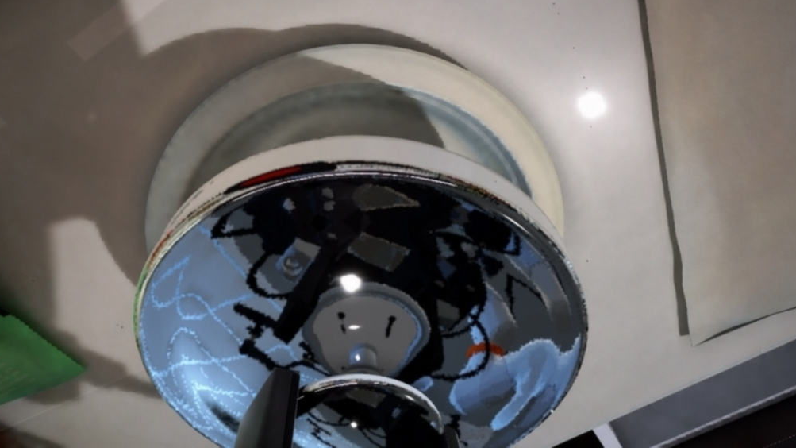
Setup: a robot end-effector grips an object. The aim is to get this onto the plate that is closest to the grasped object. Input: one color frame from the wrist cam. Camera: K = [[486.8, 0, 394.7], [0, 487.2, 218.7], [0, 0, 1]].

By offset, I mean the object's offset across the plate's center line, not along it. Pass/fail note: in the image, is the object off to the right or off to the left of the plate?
Off to the right
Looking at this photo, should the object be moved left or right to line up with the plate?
It should be moved left.
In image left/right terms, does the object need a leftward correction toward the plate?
Yes
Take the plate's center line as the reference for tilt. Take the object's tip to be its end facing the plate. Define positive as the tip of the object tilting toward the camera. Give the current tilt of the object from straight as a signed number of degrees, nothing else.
5
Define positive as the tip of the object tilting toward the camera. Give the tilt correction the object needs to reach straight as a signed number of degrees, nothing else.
-5
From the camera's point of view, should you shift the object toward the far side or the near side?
The near side
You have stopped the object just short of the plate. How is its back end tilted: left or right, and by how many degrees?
Left, 4°
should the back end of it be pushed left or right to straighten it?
right
